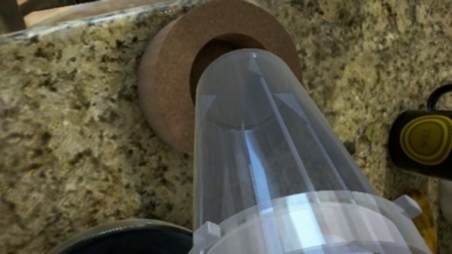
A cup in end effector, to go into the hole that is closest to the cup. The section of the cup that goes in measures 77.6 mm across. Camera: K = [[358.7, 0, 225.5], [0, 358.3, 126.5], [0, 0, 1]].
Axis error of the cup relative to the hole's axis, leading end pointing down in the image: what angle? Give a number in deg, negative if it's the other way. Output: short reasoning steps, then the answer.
Leading end at [244, 91]
50 mm back along its center line: [257, 135]
If it were straight, that would be at [284, 90]
The difference has a component of 44.3 px down in the image
At about 1.61 px/mm, that's 44.3 / 1.61 = 27.5 mm
Its back end leans asin(27.5 / 50) = 33° that way, so its leading end points up in the image
=> -33
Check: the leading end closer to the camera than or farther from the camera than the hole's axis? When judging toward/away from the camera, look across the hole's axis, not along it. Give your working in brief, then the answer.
Leading end at [244, 91], hole at [236, 83]
Gap along the axis ≈ 25.1 mm
Pushed straight in, it lands at [229, 92]
Its miss has a component of 7.4 px closer to the camera
Scale that way ≈ 1.11 px/mm
Offset = 7.4 / 1.11 = 6.7 mm
=> closer
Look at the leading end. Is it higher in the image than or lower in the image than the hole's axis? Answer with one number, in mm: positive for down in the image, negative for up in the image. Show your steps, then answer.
Leading end at [244, 91], hole at [236, 83]
Gap along the axis ≈ 25.1 mm
Pushed straight in, it lands at [229, 92]
Its miss has a component of 8.1 px down in the image
Scale that way ≈ 1.25 px/mm
Offset = 8.1 / 1.25 = 6.5 mm
=> 6.5
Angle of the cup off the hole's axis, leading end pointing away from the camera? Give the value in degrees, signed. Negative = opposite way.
19
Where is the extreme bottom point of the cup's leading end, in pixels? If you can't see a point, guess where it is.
[242, 129]
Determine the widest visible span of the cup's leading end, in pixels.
97 px
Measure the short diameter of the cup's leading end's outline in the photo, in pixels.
80 px
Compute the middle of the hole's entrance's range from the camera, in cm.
29.1 cm
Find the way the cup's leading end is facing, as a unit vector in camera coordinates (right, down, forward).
[-0.13, -0.63, 0.77]
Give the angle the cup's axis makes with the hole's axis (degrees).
38°
